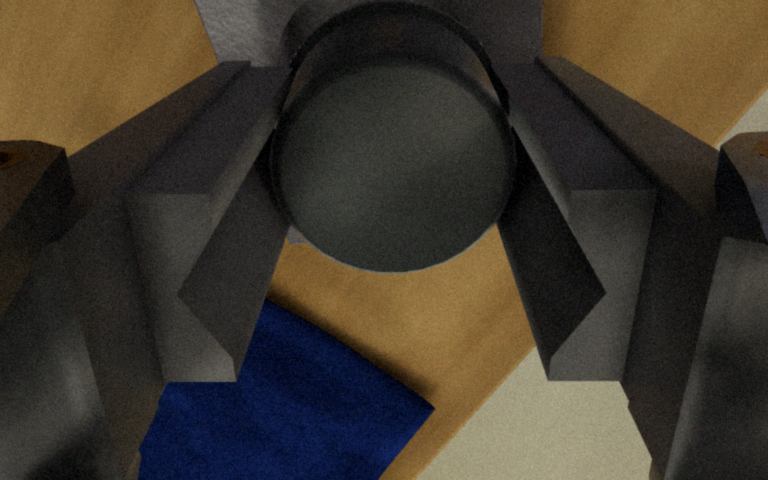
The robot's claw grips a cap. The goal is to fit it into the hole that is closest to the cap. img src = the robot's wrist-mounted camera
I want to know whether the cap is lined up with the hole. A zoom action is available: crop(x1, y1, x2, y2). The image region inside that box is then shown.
crop(210, 0, 580, 370)
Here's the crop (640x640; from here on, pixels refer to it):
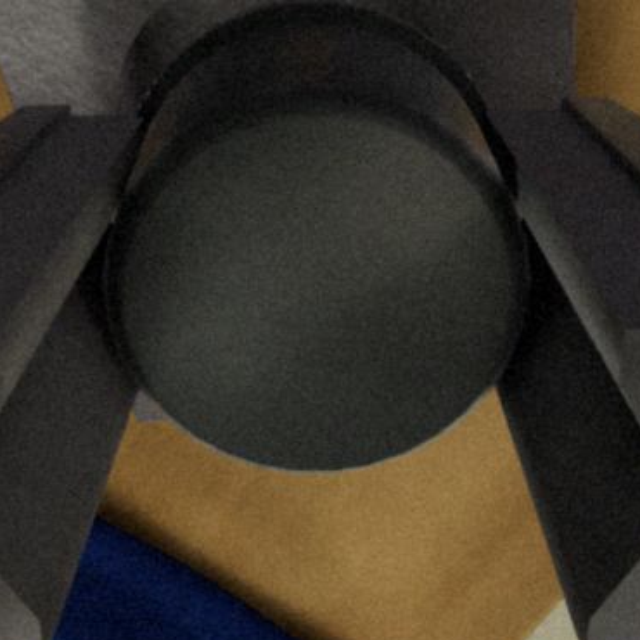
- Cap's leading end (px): (313, 195)
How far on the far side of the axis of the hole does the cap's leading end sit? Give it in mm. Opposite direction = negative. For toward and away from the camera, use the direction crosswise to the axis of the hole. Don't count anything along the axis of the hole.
-2.2
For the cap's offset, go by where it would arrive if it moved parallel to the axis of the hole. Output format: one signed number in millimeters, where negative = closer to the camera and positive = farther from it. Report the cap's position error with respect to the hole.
-2.2
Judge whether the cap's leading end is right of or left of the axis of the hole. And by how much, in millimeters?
Right, 3.4 mm
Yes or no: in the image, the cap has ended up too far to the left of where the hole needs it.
No
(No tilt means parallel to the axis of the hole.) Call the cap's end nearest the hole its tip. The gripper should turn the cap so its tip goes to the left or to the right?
So the tip goes to the right.
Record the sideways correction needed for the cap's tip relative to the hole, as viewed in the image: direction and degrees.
Right, 1.8°
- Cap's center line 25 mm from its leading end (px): (316, 304)
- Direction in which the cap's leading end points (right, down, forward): [0.00, -0.52, 0.85]
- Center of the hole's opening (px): (286, 138)
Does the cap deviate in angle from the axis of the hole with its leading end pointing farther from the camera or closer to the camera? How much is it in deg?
Farther, 10.0 deg
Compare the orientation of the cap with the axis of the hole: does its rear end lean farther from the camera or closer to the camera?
Closer
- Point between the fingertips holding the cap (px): (315, 220)
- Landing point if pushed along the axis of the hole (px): (318, 123)
